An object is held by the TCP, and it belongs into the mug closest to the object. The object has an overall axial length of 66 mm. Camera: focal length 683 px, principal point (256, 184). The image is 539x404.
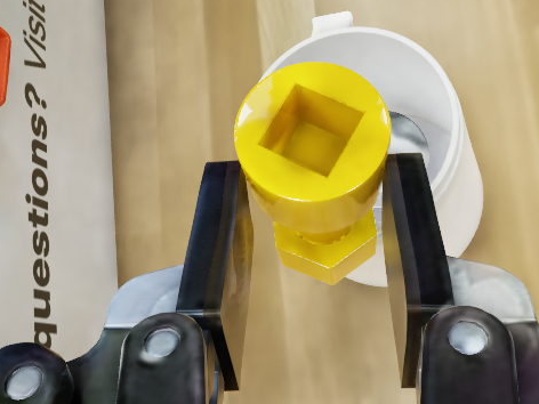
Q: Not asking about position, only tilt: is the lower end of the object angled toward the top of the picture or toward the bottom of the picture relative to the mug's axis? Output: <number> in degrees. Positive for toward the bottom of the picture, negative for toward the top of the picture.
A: 5
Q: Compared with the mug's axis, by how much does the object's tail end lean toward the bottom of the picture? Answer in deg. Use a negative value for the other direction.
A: -5
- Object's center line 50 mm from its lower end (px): (316, 163)
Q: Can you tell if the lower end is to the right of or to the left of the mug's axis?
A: Left
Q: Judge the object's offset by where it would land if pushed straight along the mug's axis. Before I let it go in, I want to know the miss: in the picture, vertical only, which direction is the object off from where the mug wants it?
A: Down
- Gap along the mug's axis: 4 mm
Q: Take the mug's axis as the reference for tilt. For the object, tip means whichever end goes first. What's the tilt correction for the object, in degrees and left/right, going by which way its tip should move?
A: 11° right
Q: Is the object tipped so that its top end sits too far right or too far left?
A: right
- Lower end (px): (325, 234)
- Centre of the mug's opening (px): (344, 126)
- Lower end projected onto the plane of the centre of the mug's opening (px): (328, 237)
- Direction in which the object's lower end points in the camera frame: [0.13, 0.36, 0.92]
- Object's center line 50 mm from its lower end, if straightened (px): (270, 185)
